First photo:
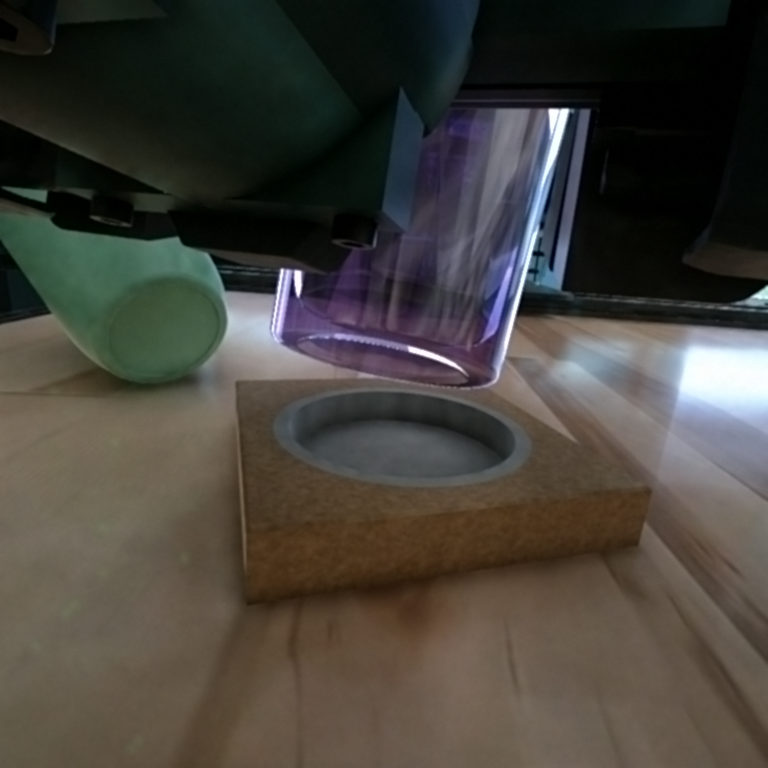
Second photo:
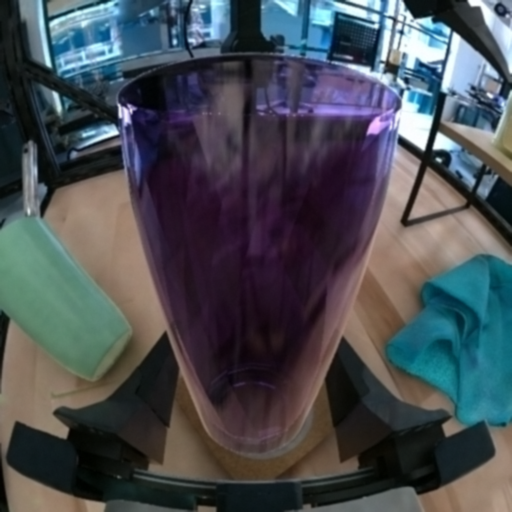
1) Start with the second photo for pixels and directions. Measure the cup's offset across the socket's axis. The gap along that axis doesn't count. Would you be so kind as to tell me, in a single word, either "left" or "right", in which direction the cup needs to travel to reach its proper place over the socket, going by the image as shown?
right
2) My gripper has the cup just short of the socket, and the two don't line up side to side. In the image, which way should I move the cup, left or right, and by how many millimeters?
Right, 6 mm
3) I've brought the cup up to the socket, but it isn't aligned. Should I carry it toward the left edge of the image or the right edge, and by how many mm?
The right edge, 6 mm
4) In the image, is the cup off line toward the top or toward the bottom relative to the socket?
Toward the bottom
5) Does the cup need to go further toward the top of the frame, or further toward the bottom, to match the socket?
Further toward the top
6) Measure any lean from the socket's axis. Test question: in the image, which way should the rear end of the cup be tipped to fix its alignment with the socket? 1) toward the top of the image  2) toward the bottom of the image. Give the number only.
2
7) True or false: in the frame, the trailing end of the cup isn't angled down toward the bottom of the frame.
True
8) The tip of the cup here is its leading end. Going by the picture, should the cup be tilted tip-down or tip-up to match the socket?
tip-up
